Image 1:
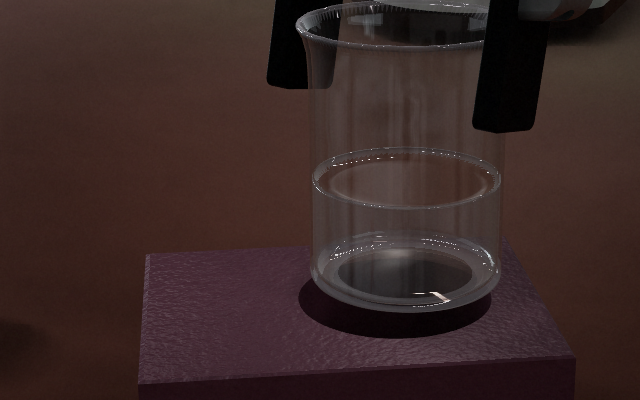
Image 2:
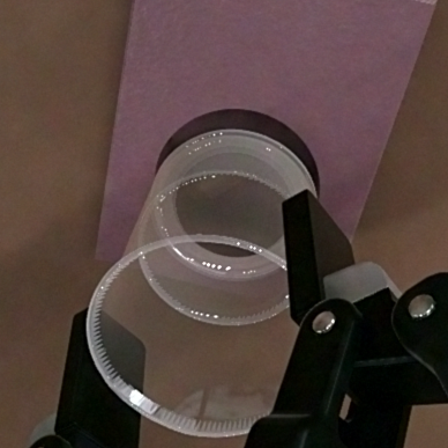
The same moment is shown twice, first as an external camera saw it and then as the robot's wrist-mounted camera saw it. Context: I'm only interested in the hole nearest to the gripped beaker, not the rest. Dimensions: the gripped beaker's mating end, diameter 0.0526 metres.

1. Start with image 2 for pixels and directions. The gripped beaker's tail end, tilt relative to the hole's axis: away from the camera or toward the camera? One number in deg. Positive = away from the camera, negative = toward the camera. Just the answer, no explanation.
+1
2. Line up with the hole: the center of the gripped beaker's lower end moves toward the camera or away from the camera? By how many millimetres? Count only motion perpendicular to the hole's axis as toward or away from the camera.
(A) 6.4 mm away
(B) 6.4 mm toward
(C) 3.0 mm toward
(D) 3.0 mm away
C
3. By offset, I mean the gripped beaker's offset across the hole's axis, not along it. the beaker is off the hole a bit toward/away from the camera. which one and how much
away, 3.0 mm
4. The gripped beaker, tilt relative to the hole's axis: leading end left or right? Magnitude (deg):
1 degree left
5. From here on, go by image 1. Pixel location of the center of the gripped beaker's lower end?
[405, 277]
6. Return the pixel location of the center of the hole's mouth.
[394, 296]
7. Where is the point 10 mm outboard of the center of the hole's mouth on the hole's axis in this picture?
[394, 262]
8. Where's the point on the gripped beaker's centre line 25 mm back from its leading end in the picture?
[406, 192]
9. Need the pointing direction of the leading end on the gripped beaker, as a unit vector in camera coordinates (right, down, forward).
[0.01, 0.94, 0.33]
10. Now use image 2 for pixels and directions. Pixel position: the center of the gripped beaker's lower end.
[234, 204]
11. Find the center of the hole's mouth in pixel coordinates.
[235, 188]
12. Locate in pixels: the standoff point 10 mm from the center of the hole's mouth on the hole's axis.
[232, 202]
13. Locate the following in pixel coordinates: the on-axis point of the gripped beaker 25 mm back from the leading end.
[226, 244]
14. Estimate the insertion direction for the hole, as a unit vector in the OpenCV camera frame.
[0.13, -0.49, 0.86]
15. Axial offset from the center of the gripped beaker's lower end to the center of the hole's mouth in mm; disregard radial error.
5.2 mm
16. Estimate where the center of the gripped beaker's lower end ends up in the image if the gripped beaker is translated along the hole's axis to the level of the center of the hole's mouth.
[235, 197]
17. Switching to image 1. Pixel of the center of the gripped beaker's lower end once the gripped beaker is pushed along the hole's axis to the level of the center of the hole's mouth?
[405, 294]
